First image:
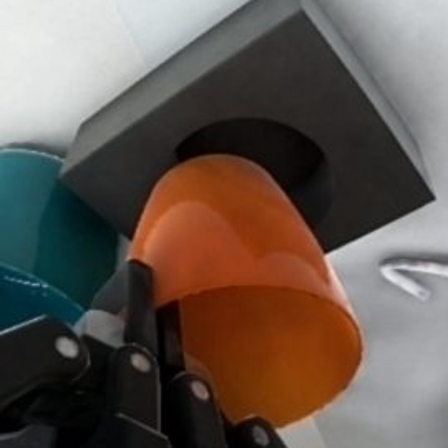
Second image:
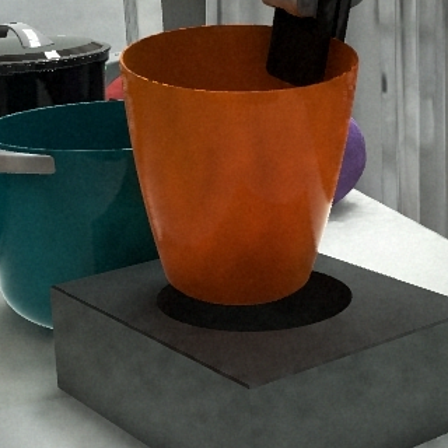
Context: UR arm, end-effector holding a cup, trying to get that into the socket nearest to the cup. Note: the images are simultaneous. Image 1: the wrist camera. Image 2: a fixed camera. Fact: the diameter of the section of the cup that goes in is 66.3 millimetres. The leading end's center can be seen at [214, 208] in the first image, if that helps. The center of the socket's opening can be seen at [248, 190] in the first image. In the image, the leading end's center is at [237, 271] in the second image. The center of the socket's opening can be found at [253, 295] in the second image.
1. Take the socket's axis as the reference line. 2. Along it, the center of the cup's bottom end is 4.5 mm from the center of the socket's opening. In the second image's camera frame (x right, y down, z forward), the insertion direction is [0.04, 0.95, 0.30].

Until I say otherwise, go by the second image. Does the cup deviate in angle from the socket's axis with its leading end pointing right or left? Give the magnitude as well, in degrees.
Left, 2 deg
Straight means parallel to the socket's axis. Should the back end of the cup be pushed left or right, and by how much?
Left, 2°
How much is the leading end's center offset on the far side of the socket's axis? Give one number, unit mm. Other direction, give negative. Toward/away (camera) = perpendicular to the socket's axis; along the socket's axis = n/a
13
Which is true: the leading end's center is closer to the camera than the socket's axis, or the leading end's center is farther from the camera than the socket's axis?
Farther
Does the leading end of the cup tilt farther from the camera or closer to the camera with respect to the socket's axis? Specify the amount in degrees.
Farther, 9 deg
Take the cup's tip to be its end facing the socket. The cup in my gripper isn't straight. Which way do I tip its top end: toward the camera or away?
Away from the camera.
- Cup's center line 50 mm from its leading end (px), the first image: [227, 303]
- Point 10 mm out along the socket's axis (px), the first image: [247, 207]
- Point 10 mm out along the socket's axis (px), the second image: [253, 268]
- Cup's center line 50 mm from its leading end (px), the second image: [237, 138]
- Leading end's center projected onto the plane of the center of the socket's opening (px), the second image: [237, 283]
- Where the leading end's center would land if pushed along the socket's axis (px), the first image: [215, 200]
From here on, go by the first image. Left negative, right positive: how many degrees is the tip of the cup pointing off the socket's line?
-9°
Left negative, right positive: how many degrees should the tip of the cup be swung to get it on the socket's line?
9°
